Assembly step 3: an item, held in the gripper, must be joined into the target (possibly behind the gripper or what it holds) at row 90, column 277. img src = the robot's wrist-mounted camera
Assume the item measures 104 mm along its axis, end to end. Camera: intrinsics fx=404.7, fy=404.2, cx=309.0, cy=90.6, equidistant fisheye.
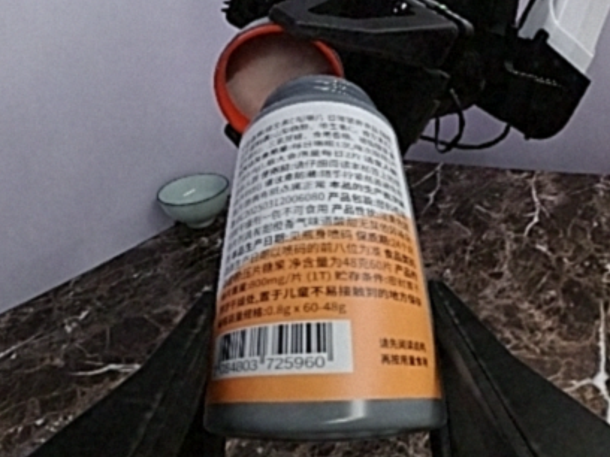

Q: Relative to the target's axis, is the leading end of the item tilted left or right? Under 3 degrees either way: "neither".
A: neither
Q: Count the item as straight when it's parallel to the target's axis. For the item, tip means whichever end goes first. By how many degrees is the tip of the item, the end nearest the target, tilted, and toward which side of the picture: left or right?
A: 1.8° to the left
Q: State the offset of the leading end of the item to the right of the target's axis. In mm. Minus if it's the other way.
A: 16
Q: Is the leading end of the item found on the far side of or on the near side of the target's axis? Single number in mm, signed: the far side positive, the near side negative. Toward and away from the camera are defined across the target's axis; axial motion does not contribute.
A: 6
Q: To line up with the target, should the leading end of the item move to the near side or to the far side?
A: near side
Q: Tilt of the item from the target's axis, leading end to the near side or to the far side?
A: near side
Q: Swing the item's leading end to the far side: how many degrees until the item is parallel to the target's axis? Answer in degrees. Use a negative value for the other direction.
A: 15.0
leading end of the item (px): (317,120)
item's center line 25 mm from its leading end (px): (319,173)
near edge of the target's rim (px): (281,31)
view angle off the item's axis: 42.2 degrees
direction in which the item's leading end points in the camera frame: [0.00, -0.62, 0.79]
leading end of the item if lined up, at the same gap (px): (275,103)
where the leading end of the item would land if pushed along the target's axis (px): (317,107)
